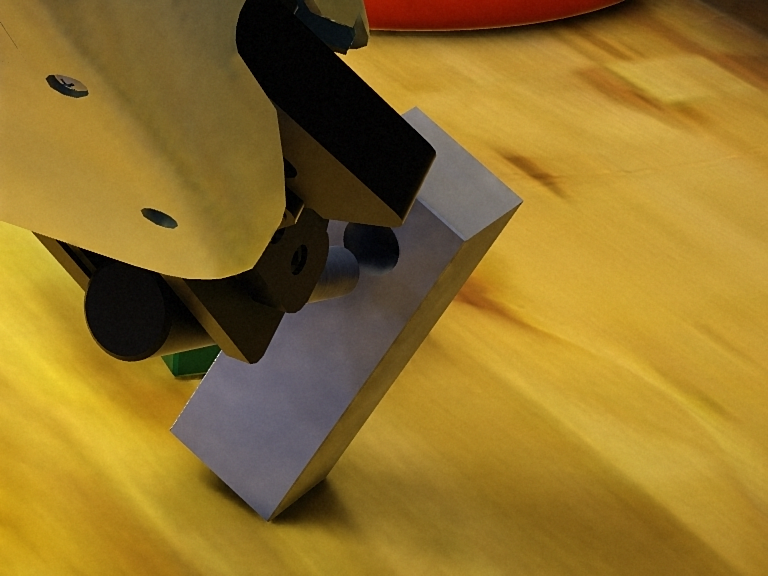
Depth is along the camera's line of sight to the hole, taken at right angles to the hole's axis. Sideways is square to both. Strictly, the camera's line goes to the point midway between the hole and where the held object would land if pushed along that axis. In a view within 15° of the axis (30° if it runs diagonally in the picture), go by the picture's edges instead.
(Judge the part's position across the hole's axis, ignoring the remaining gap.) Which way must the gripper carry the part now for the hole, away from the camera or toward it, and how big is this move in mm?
Toward the camera, 3.6 mm.
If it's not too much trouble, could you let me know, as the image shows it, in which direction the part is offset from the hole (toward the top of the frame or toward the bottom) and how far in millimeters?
Toward the bottom of the frame, 0.8 mm
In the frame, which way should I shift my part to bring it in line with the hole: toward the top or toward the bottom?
top
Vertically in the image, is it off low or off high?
Low
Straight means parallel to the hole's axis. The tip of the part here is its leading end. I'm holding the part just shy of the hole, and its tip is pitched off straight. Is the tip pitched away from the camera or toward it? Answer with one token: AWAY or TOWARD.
AWAY
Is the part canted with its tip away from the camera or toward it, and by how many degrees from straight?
Tip away from the camera, 11°
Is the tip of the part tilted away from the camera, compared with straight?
Yes
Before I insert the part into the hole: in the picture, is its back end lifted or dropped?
Lifted
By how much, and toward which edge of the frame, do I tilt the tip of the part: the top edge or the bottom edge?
11° toward the top edge
